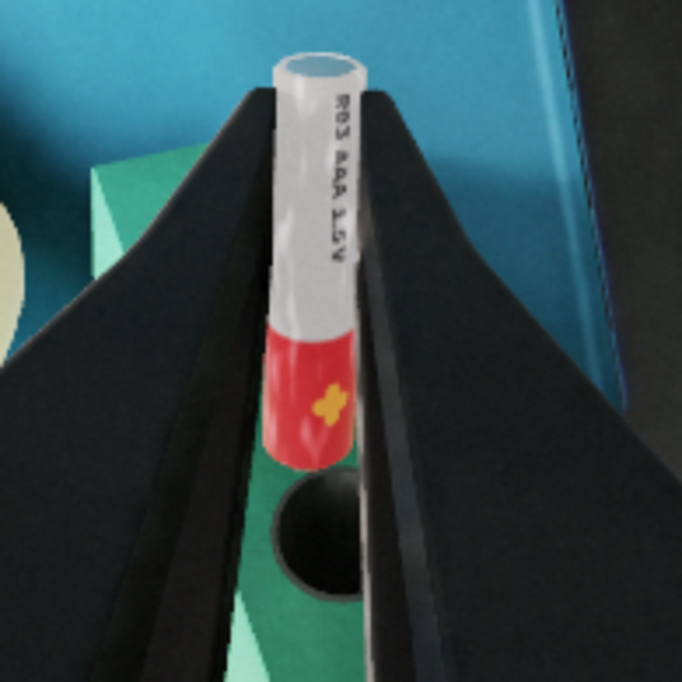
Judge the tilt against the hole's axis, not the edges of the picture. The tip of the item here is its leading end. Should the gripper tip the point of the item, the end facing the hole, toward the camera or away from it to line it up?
Away from it

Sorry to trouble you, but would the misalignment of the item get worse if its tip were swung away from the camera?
No

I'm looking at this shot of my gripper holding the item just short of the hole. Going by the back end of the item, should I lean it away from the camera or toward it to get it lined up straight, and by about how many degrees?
Toward the camera, 10°

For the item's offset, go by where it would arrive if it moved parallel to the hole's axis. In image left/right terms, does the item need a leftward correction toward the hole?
No

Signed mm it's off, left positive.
4.2 mm

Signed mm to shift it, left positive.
-4.2 mm
